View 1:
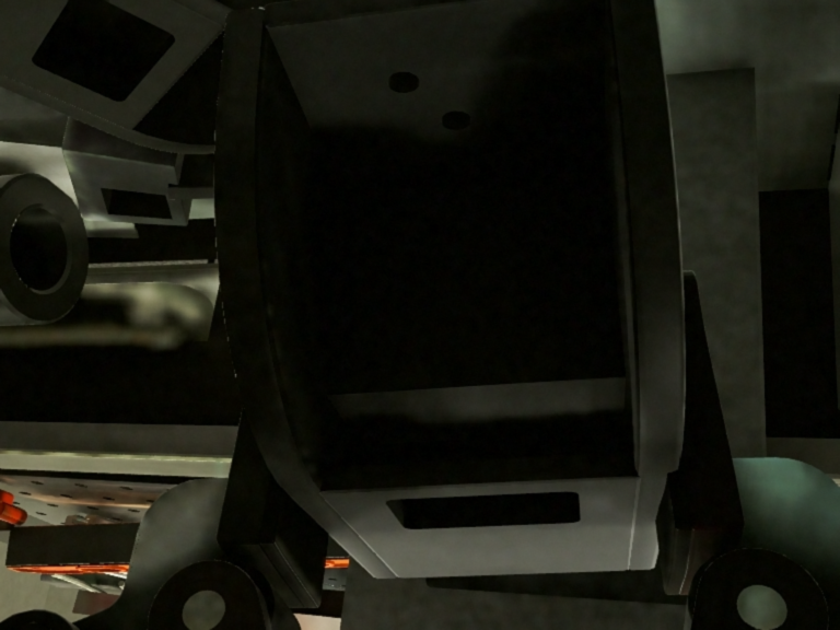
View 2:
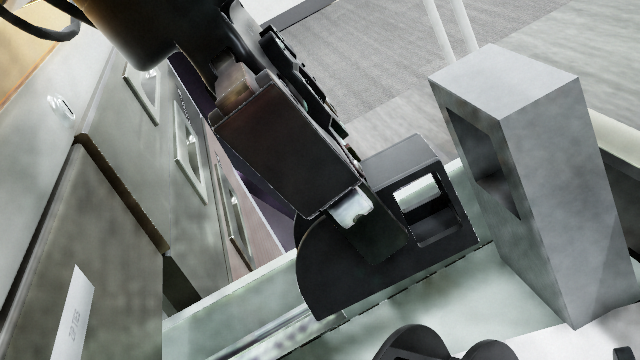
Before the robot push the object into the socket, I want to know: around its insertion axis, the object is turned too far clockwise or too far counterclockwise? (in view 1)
Too far counterclockwise
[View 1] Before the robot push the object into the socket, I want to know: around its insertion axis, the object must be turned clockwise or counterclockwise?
Clockwise
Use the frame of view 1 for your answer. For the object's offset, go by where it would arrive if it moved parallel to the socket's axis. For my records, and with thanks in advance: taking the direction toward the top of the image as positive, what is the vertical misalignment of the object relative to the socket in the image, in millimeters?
-1.1 mm
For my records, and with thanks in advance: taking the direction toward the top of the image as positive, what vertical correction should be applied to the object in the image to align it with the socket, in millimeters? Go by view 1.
+1.1 mm
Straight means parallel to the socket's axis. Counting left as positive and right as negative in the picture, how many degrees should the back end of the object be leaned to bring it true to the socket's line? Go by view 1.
7°
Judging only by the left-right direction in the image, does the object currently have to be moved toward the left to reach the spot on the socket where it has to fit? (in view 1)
No
